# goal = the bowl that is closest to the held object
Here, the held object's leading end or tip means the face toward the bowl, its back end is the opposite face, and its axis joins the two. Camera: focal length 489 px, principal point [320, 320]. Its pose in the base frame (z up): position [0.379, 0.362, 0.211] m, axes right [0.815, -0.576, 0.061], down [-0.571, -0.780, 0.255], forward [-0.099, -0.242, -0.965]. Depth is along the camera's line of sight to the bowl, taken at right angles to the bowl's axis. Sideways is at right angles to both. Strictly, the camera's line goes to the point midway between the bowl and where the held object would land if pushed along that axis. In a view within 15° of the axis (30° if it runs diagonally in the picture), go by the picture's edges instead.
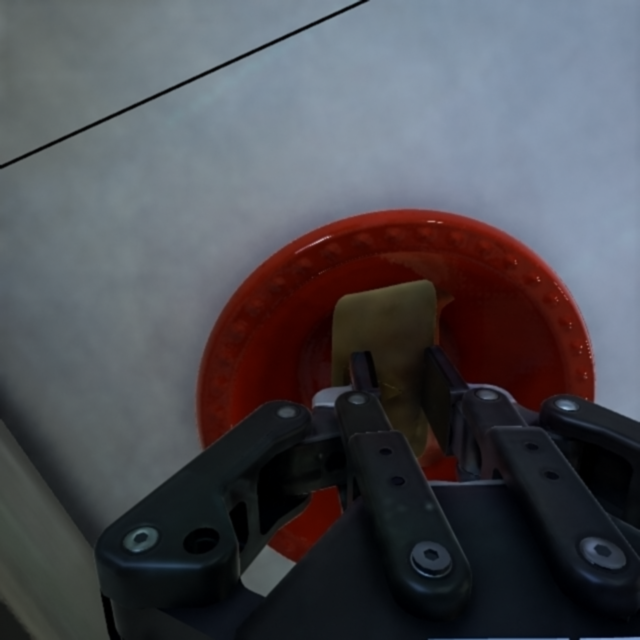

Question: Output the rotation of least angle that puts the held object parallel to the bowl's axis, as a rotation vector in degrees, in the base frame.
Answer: [-3, 1, 0]
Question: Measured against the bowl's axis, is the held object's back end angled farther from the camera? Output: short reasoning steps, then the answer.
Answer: If it were straight, the held object would be seen about 24° from end-on
It's seen about 27° from end-on
Its back end leans 27 - 24 = 3° farther from the camera, so its leading end points closer to the camera
So: Yes
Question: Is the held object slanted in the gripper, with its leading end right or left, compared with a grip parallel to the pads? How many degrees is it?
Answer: 3 degrees left
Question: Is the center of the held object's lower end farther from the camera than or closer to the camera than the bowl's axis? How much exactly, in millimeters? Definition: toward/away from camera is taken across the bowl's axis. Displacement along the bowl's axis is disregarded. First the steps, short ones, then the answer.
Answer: Leading end at [381, 374], bowl at [401, 418]
Gap along the axis ≈ 3.4 mm
Pushed straight in, it lands at [379, 370]
Its miss has a component of 52.2 px closer to the camera
Scale that way ≈ 2.53 px/mm
Offset = 52.2 / 2.53 = 20.6 mm
So: 20.6 mm closer
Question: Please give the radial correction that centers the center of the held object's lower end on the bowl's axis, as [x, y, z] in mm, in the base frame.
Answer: [-3.7, -20.3, 0.0]
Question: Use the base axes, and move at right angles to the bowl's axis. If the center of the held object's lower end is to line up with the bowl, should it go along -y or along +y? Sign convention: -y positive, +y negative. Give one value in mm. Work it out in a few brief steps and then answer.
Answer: Move right ≈ -0.6 mm, along [0.99, -0.15, 0.00]
Move farther from the camera ≈ 20.6 mm, along [-0.15, -0.99, 0.00]
y: -0.6 × -0.15 + 20.6 × -0.99 = -20.3 mm
So: 20.3
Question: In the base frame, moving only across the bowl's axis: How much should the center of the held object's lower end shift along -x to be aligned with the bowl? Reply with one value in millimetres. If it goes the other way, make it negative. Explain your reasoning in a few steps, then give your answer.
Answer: Move right ≈ -0.6 mm, along [0.99, -0.15, 0.00]
Move farther from the camera ≈ 20.6 mm, along [-0.15, -0.99, 0.00]
x: -0.6 × 0.99 + 20.6 × -0.15 = -3.7 mm
So: 3.7
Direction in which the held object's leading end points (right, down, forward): [-0.07, -0.31, 0.95]
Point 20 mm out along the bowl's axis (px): [415, 445]
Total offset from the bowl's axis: 20.6 mm
